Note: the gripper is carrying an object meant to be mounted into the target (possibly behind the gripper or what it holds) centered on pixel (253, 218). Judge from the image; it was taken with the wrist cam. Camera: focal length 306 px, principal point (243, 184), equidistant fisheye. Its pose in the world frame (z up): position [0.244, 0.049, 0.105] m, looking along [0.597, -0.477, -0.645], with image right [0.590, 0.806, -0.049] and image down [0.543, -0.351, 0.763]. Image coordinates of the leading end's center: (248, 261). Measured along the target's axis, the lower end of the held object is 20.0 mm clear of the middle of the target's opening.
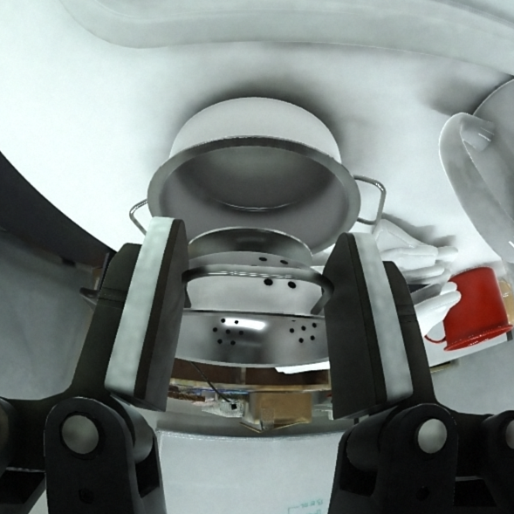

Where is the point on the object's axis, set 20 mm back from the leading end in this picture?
(246, 303)
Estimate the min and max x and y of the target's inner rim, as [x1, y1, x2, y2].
[158, 147, 349, 260]
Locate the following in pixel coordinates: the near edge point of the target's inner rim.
(256, 146)
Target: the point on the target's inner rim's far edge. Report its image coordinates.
(251, 260)
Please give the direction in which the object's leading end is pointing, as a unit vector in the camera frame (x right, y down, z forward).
[0.05, -0.75, 0.66]
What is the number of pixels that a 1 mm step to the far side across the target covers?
1.2
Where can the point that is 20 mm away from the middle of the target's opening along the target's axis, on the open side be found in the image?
(251, 256)
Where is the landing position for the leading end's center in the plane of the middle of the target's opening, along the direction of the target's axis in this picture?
(250, 223)
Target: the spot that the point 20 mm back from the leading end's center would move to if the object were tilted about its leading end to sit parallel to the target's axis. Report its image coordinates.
(246, 303)
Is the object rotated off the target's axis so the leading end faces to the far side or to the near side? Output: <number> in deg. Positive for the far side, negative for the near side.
1
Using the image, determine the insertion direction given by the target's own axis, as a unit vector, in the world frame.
[0.00, 0.00, -1.00]
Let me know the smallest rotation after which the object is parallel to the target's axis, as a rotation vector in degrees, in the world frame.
[1, 1, 0]
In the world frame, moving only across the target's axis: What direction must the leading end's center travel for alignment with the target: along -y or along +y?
+y
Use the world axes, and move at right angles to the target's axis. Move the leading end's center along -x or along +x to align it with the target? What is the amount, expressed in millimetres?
-x, 2.9 mm
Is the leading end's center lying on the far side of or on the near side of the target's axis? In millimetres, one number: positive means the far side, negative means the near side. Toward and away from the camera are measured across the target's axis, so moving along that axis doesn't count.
4.6
